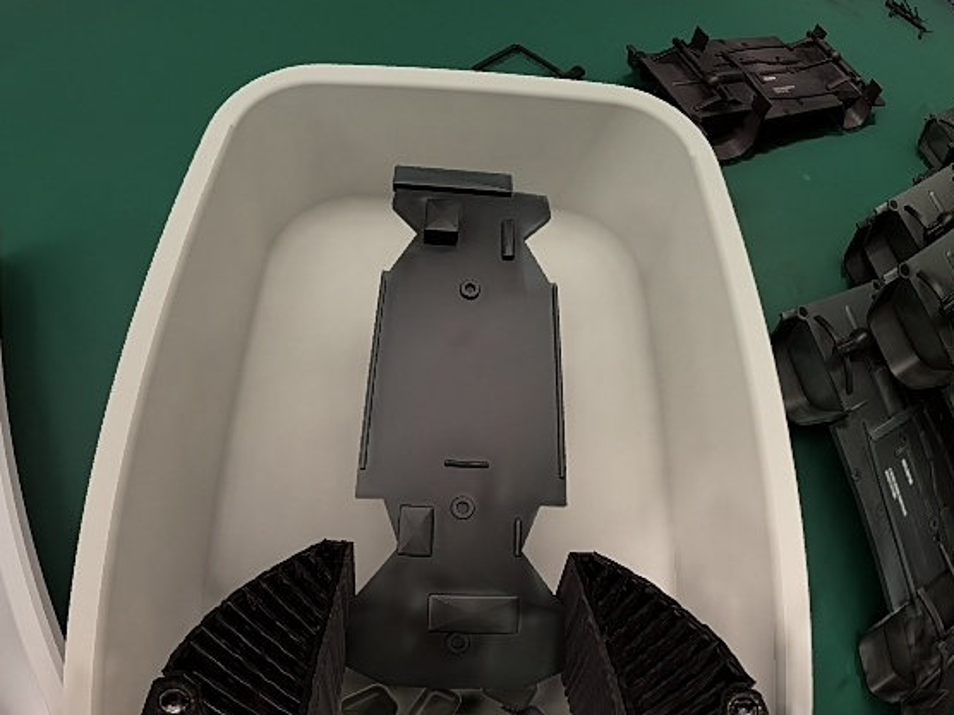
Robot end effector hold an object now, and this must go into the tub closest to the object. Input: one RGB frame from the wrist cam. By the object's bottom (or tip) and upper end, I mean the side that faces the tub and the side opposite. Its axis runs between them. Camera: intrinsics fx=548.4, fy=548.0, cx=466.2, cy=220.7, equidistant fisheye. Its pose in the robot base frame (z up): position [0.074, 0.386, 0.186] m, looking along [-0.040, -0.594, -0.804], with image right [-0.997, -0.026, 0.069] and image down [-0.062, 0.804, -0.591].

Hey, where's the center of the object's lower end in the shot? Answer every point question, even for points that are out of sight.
[464, 401]
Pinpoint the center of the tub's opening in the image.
[455, 433]
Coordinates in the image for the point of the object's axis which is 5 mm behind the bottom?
[466, 395]
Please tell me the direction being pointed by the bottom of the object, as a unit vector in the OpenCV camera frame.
[-0.09, 0.58, 0.81]
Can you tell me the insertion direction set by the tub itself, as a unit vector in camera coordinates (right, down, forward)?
[-0.07, 0.59, 0.80]
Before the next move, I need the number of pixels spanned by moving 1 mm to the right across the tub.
4.2
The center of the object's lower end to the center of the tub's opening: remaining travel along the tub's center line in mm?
Hard to tell from nearly end-on: about 2 to 16 mm. A look from the side would settle it.
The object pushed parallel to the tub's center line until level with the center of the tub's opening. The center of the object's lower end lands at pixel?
[463, 406]
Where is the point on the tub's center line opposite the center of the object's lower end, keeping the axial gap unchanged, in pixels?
[456, 430]
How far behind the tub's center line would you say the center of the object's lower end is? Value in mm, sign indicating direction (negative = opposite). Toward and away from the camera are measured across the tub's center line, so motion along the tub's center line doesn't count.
7.2
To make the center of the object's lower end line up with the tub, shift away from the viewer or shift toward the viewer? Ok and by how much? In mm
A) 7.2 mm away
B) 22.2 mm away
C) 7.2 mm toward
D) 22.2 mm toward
C
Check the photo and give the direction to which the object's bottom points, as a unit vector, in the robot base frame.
[0.02, -0.01, -1.00]
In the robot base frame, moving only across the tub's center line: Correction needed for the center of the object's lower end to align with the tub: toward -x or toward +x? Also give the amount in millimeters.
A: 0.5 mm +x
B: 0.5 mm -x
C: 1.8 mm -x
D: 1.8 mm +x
D
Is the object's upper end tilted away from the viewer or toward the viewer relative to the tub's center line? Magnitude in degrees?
0°
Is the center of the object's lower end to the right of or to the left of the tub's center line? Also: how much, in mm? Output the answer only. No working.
0.5 mm right
